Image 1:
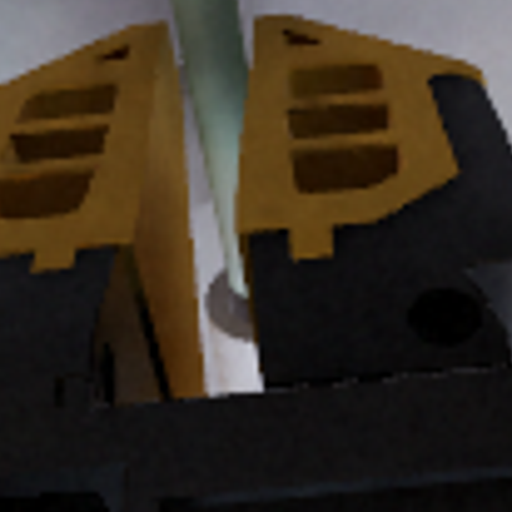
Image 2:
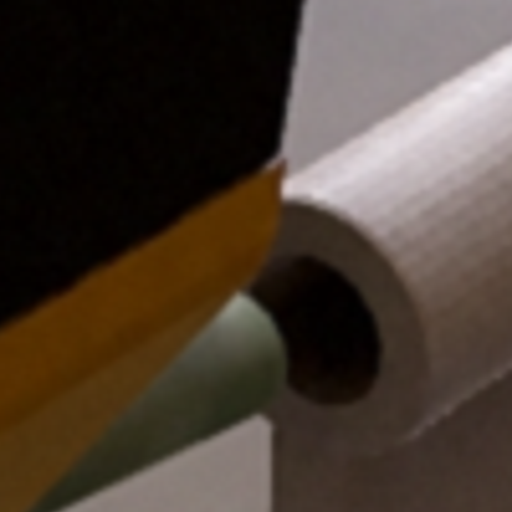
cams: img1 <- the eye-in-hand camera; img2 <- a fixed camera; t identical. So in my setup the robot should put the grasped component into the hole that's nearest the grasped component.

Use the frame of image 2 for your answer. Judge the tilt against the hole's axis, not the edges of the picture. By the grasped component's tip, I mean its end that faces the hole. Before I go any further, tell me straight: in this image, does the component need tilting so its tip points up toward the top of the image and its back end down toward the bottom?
Yes

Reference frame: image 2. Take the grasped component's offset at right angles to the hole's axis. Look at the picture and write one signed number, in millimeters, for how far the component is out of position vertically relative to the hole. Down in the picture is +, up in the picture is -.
-1.5 mm

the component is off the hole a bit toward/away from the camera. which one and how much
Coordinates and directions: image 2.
toward, 1.3 mm

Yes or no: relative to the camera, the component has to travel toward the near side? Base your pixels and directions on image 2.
No
